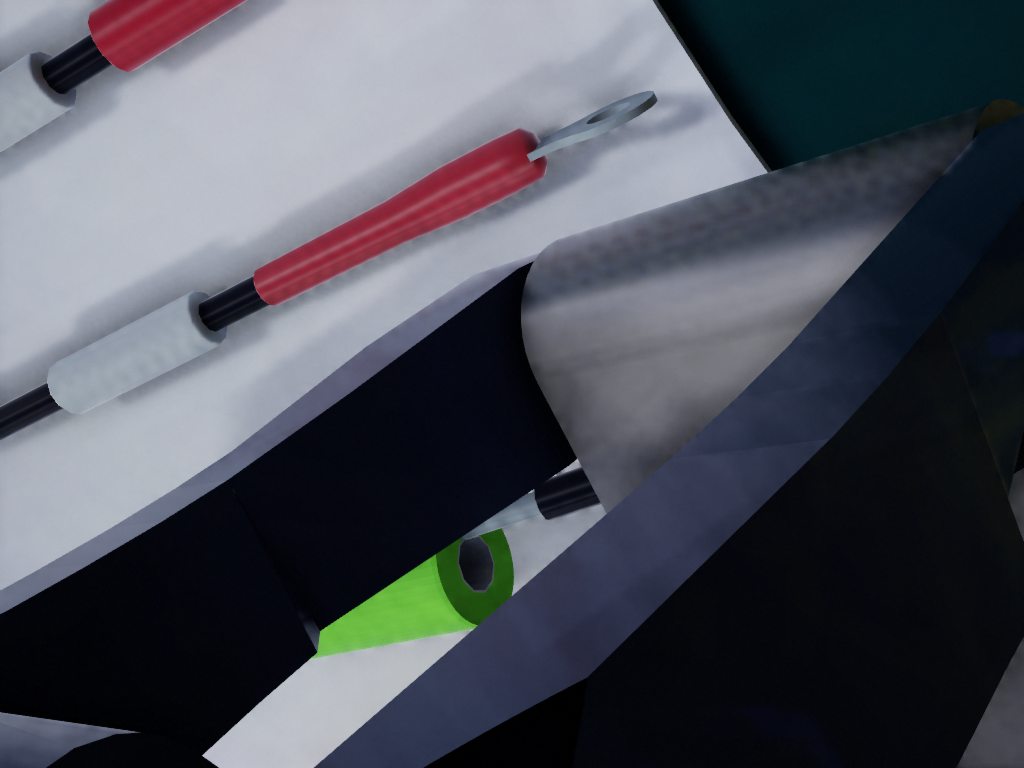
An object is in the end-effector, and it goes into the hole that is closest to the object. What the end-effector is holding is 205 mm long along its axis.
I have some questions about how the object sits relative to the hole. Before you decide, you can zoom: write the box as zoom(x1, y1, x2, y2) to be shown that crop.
zoom(360, 440, 570, 650)
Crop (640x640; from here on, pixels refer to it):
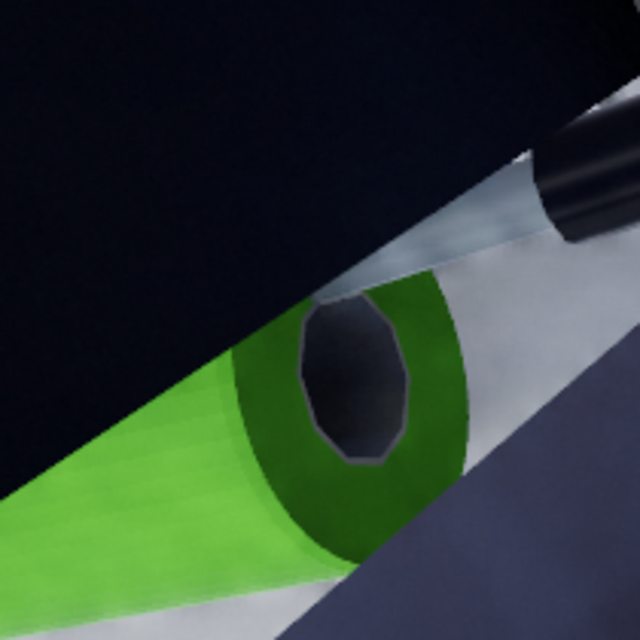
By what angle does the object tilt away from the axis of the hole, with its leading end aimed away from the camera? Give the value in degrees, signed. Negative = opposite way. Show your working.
If it were straight, the object would be seen about 53° from end-on
It's seen about 62° from end-on
Its back end leans 62 - 53 = 9° further from the camera, so its leading end points nearer to the camera
Final answer: -9
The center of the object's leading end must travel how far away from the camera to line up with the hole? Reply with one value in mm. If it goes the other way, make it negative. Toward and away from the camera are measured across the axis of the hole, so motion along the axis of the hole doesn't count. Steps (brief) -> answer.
Leading end at [311, 270], hole at [354, 375]
Gap along the axis ≈ 0.5 mm
Pushed straight in, it lands at [300, 273]
Its miss has a component of 30.6 px nearer to the camera
Scale that way ≈ 17.36 px/mm
Offset = 30.6 / 17.36 = 1.8 mm
Final answer: 1.8
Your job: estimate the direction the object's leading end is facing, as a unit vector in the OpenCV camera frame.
[-0.86, 0.33, 0.39]
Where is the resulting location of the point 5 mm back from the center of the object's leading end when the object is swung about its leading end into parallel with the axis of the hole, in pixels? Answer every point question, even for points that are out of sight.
[425, 242]
